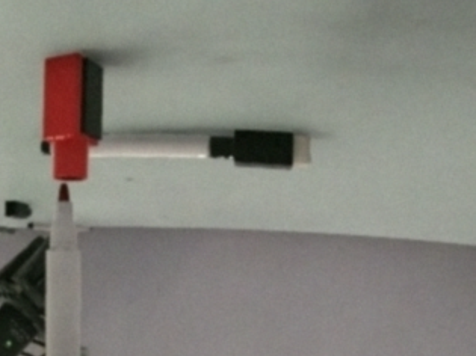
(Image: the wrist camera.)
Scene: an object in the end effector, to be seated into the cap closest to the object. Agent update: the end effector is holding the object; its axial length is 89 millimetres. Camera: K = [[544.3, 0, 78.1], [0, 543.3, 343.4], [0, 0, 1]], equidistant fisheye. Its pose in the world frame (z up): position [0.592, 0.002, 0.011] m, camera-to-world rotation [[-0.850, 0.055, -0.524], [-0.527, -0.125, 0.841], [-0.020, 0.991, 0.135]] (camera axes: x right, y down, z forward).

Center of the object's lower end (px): (63, 183)
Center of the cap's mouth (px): (70, 178)
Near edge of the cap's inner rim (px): (70, 176)
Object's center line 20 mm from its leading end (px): (63, 256)
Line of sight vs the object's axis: 81°
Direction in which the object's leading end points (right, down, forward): [0.00, -0.99, -0.13]
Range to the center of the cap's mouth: 14.5 cm
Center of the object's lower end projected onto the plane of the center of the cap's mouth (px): (64, 180)
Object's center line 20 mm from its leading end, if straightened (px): (62, 256)
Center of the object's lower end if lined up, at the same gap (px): (70, 181)

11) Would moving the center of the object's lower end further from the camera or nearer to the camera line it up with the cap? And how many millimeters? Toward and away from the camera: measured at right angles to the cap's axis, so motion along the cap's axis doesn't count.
Hard to tell from this view: probably between 5.0 mm nearer and 5.0 mm further. I'd look again from closer, or from another side.

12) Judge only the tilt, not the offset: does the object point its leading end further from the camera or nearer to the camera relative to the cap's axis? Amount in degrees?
0°

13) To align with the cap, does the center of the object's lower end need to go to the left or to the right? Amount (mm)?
1.7 mm right

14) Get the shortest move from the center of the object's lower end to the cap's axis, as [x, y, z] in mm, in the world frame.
[0.0, -3.2, 0.0]

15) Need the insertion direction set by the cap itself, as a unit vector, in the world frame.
[0.00, 0.00, -1.00]

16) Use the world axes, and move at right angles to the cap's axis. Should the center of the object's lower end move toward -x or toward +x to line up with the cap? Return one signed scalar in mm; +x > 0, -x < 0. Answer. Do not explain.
0.0

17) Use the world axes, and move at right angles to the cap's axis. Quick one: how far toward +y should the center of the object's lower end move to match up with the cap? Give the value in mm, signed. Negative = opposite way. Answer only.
-3.2

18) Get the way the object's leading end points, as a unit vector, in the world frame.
[0.01, 0.01, -1.00]
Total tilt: 1°
